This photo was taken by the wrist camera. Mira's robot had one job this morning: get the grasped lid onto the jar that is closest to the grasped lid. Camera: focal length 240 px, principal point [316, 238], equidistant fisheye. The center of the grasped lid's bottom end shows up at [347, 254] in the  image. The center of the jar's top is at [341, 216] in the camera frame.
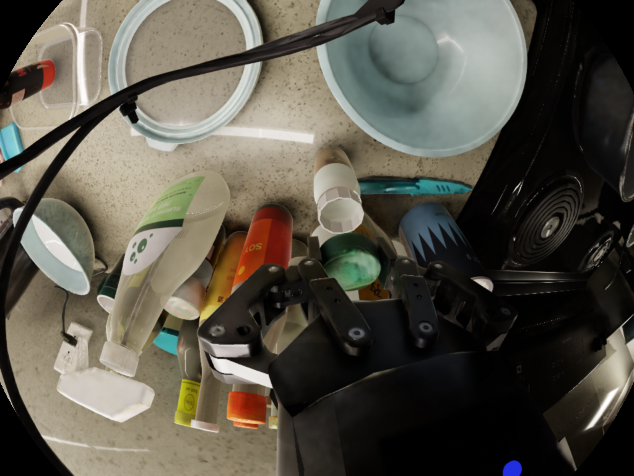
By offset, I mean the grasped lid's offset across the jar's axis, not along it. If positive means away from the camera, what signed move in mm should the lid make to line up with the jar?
-6.9 mm
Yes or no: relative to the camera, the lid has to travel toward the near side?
Yes
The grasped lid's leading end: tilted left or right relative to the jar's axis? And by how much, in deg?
Left, 1°
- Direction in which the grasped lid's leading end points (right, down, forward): [-0.04, -0.68, 0.73]
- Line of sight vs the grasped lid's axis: 48°
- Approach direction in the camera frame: [-0.03, -0.67, 0.74]
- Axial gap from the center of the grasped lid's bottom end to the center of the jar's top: 34.2 mm
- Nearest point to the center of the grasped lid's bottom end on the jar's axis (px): [346, 247]
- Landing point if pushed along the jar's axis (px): [341, 223]
